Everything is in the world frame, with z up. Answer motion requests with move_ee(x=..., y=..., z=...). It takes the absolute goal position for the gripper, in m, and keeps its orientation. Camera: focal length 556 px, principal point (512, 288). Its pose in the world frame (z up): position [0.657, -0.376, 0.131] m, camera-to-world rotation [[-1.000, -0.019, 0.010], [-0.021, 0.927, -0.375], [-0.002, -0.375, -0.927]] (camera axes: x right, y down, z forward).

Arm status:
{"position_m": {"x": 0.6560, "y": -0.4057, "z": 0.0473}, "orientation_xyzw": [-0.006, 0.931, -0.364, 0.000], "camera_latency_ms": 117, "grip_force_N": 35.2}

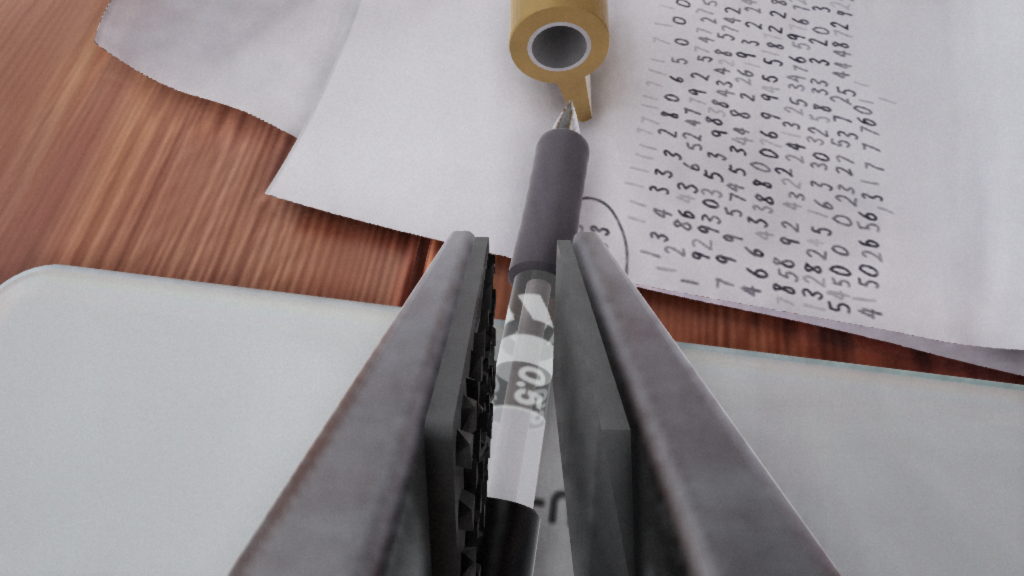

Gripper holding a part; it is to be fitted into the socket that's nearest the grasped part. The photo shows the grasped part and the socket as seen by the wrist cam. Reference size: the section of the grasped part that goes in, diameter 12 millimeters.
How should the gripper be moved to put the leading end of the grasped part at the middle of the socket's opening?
move_ee(x=0.6592, y=-0.4153, z=0.0539)
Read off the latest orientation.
[-0.006, 0.931, -0.364, 0.000]
